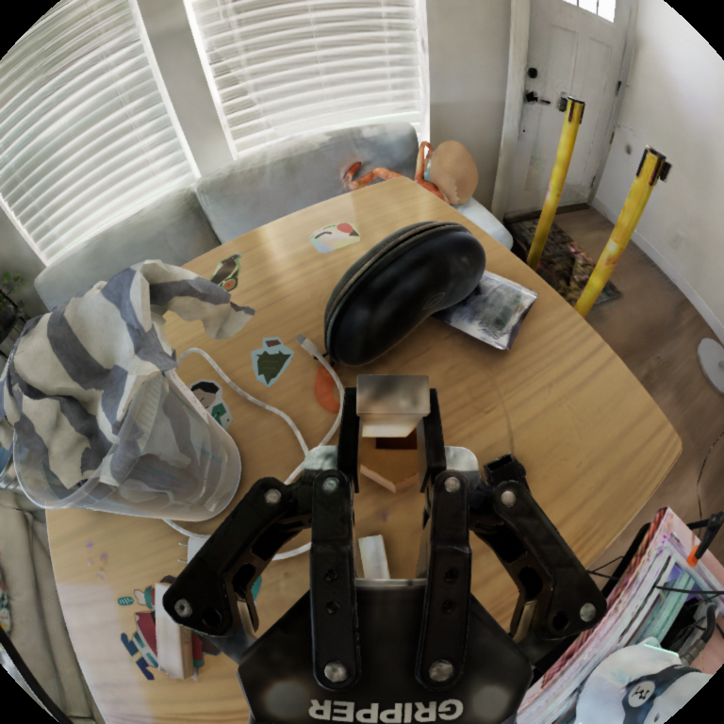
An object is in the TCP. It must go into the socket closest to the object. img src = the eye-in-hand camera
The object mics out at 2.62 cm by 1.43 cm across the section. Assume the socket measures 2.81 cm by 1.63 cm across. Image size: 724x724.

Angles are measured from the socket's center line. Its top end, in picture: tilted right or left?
right
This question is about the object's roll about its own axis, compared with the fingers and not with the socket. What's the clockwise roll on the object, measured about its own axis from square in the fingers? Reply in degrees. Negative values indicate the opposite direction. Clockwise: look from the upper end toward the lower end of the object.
-1
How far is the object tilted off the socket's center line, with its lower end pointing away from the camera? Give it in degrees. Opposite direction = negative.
12
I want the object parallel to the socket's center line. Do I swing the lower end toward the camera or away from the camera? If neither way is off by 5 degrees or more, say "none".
Toward
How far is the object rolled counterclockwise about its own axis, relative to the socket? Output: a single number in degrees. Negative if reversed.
2
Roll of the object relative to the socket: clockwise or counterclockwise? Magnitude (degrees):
Counterclockwise, 2 degrees
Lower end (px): (384, 424)
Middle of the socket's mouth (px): (396, 436)
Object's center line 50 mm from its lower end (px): (389, 407)
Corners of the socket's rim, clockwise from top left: (374, 424), (419, 424), (419, 449), (373, 448)
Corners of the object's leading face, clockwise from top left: (361, 412), (406, 412), (406, 437), (361, 436)
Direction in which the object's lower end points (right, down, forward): [0.02, 0.34, 0.94]
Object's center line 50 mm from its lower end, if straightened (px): (379, 385)
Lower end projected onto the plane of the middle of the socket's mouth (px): (385, 434)
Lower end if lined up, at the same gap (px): (396, 428)
